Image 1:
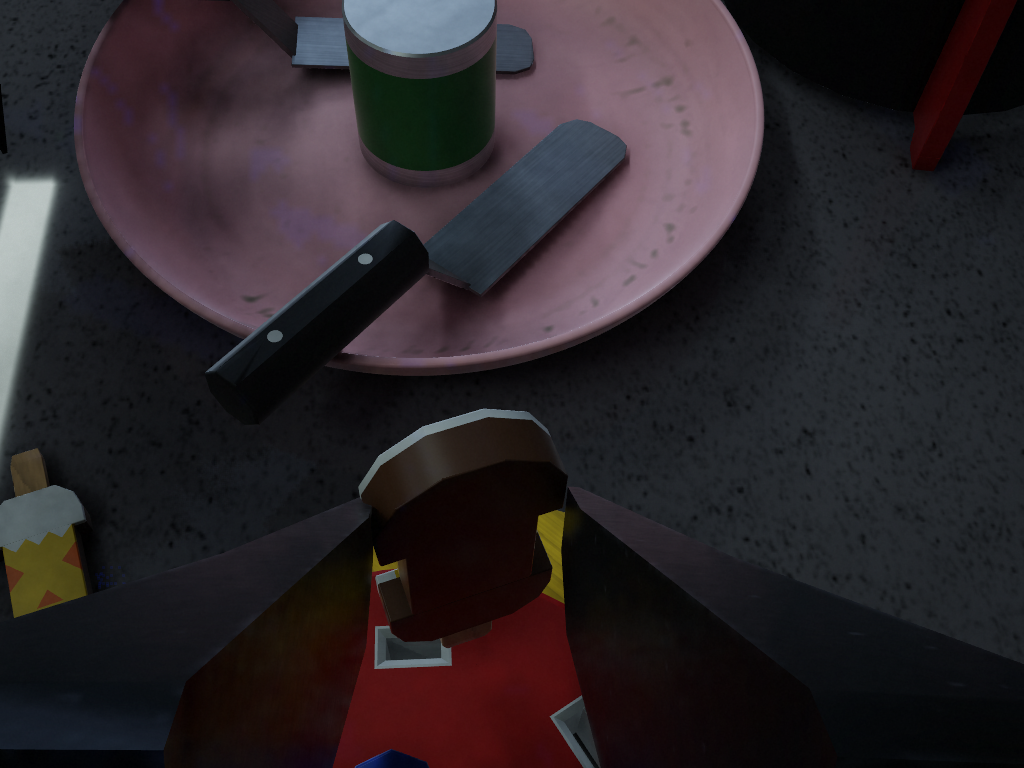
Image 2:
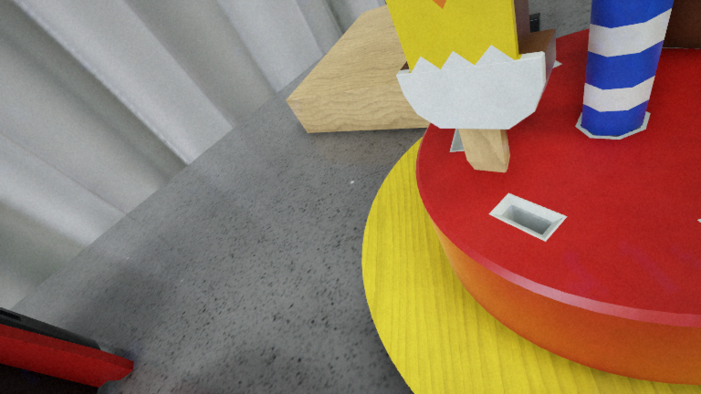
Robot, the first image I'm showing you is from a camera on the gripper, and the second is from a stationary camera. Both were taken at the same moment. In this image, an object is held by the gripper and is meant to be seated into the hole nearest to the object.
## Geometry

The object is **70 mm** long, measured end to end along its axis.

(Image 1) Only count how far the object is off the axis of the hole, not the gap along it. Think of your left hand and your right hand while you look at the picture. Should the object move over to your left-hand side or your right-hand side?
It should move over to the left-hand side.
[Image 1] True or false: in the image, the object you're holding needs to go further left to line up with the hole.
True
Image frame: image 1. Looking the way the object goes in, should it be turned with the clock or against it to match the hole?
With it
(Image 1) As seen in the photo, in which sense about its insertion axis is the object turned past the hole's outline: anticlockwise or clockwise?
anticlockwise
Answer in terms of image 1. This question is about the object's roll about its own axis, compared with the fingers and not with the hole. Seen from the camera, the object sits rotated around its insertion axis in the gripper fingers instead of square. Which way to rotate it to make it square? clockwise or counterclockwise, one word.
clockwise
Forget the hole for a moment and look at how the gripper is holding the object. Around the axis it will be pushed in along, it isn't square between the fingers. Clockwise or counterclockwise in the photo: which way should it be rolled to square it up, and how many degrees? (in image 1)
clockwise, 20 degrees
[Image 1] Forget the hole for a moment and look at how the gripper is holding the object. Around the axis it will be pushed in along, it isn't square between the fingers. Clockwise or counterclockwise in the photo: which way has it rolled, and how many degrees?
counterclockwise, 20 degrees
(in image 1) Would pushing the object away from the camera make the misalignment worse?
No
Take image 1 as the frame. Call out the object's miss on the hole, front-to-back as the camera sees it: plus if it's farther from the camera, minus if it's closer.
-3 mm
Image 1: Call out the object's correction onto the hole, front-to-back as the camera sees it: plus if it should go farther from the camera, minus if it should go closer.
+3 mm
